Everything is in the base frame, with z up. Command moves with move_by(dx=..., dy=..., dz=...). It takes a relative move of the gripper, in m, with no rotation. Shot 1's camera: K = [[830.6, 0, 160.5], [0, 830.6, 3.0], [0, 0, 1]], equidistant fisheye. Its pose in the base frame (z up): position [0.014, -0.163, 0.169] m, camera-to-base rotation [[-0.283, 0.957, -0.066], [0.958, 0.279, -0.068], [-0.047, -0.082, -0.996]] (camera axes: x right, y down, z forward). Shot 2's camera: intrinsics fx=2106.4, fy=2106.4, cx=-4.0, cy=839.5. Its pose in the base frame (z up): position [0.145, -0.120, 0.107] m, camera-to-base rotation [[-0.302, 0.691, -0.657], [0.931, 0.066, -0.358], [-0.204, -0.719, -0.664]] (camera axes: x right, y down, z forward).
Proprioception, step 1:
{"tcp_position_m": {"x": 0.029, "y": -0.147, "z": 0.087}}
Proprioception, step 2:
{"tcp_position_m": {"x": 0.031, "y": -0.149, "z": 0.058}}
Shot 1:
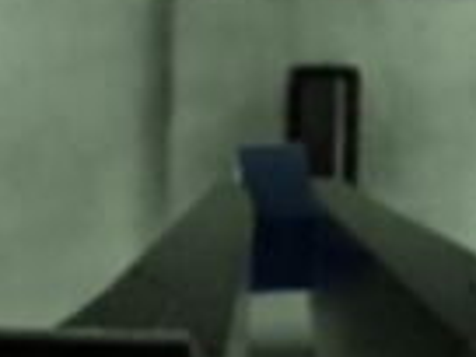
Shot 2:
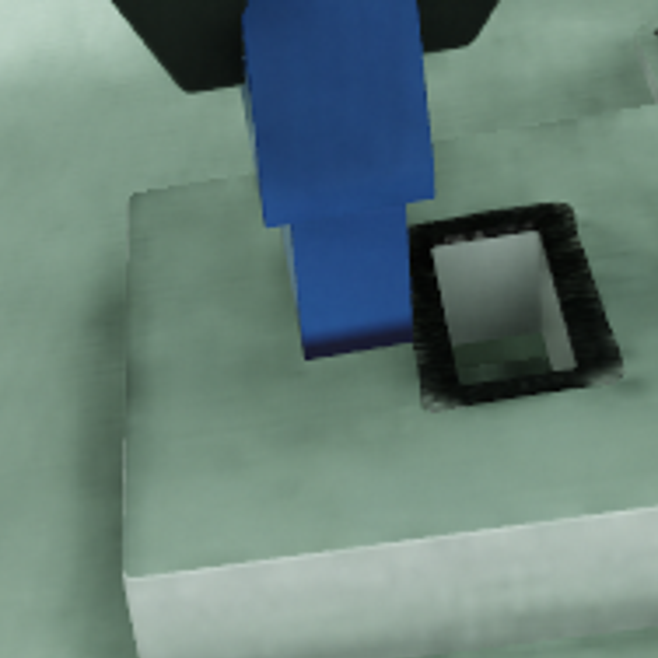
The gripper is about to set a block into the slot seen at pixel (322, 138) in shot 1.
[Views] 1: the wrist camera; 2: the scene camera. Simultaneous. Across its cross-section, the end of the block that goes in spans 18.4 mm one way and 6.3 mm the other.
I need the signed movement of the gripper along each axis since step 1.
{"x": 0.002, "y": -0.002, "z": -0.029}
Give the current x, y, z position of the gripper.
{"x": 0.031, "y": -0.149, "z": 0.058}
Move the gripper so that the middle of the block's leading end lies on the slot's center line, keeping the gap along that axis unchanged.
move_by(dx=-0.011, dy=0.008, dz=0.000)
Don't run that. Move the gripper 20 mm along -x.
move_by(dx=-0.020, dy=0.000, dz=0.000)
